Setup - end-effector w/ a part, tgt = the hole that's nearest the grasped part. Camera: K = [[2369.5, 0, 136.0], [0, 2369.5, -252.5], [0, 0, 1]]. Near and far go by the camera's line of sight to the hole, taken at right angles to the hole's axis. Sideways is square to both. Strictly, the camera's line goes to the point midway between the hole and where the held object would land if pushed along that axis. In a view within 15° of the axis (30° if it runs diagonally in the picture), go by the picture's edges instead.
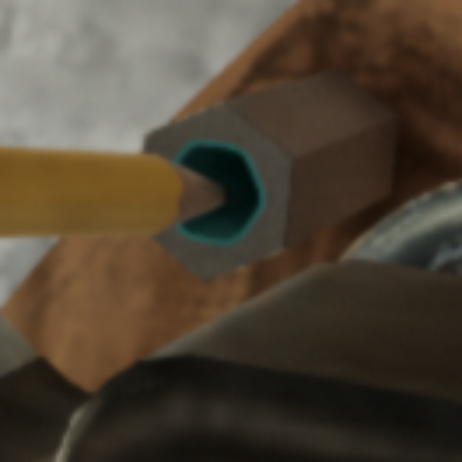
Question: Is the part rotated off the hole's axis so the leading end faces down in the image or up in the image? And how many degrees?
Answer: 9.4° down
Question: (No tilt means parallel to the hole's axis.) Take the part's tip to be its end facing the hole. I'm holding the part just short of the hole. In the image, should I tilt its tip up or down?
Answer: Up
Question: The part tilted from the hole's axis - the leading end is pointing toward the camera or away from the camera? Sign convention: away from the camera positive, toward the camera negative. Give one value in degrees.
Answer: -4.4
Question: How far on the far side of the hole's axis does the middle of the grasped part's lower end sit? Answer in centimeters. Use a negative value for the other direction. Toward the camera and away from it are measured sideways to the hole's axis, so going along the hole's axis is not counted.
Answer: -0.24
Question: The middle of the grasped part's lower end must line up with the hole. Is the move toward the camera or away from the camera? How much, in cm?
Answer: 0.24 cm away
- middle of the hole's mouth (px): (213, 192)
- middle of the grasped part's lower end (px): (228, 195)
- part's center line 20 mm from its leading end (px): (133, 193)
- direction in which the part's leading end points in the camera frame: [0.45, 0.17, 0.88]
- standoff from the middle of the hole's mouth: 0.34 cm
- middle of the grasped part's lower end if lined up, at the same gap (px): (202, 196)
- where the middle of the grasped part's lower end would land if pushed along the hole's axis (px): (238, 191)
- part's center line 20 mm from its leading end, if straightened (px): (161, 223)
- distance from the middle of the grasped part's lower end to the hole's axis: 0.26 cm
